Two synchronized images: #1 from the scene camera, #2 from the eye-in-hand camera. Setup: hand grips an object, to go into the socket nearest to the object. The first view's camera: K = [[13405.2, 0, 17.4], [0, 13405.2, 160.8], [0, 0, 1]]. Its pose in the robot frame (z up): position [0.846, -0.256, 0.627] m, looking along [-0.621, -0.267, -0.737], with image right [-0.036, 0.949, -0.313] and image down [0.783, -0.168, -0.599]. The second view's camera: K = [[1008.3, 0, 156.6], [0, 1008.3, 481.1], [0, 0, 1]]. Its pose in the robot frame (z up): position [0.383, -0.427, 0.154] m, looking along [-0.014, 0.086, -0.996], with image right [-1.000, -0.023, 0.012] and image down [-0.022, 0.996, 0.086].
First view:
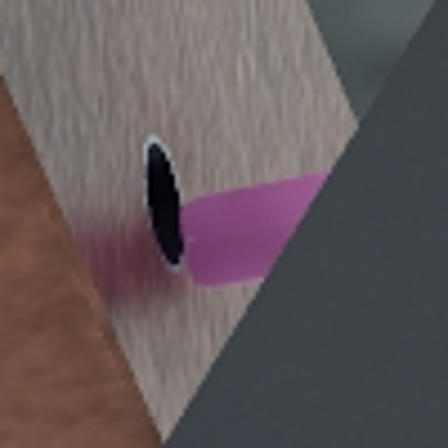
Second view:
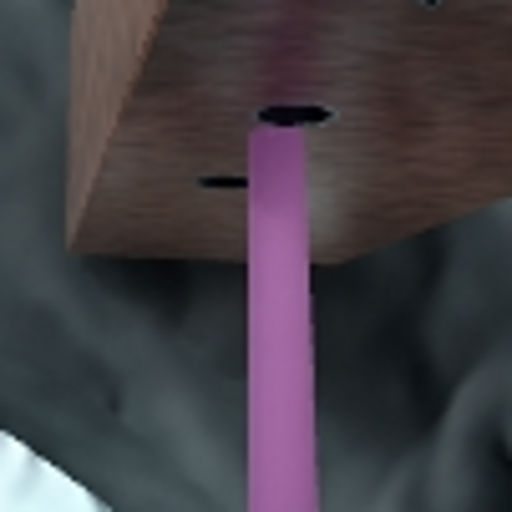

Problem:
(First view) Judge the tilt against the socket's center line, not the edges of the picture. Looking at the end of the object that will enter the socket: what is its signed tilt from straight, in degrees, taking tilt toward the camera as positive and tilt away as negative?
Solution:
5.1°

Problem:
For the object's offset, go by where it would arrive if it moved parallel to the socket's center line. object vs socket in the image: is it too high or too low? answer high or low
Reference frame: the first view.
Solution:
low
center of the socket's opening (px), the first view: (164, 204)
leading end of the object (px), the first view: (190, 245)
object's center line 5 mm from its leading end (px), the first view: (275, 230)
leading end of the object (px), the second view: (275, 131)
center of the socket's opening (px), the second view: (294, 115)
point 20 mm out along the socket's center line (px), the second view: (286, 329)
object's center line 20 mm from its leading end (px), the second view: (279, 339)
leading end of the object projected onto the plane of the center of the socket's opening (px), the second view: (276, 122)
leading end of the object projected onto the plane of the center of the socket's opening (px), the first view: (176, 248)

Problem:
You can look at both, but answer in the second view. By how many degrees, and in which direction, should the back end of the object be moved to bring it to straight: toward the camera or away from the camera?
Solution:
4.2°, toward the camera

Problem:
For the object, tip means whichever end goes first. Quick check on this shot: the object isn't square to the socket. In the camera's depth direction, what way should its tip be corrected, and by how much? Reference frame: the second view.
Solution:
Away from the camera, 4.2°
